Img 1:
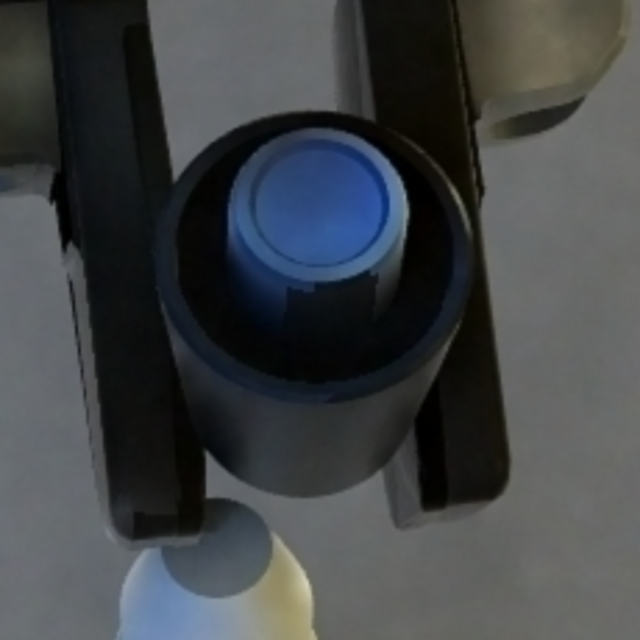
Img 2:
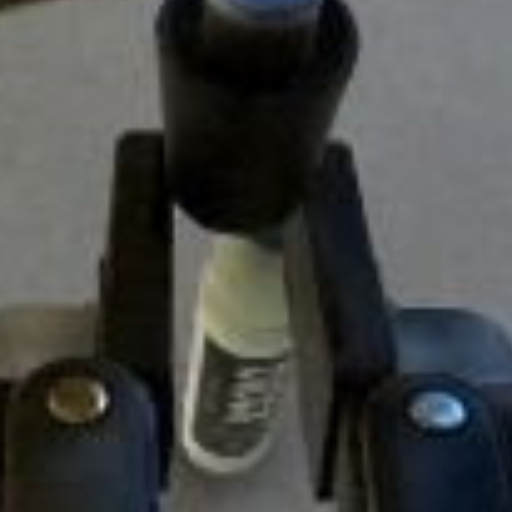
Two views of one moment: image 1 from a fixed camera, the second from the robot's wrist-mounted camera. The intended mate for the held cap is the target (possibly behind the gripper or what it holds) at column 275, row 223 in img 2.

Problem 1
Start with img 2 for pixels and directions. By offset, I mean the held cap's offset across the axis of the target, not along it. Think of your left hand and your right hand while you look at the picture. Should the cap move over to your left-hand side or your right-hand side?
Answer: It should move over to the right-hand side.
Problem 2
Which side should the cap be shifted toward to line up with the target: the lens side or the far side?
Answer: the far side
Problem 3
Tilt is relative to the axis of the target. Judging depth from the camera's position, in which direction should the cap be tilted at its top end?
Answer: Toward the camera's position
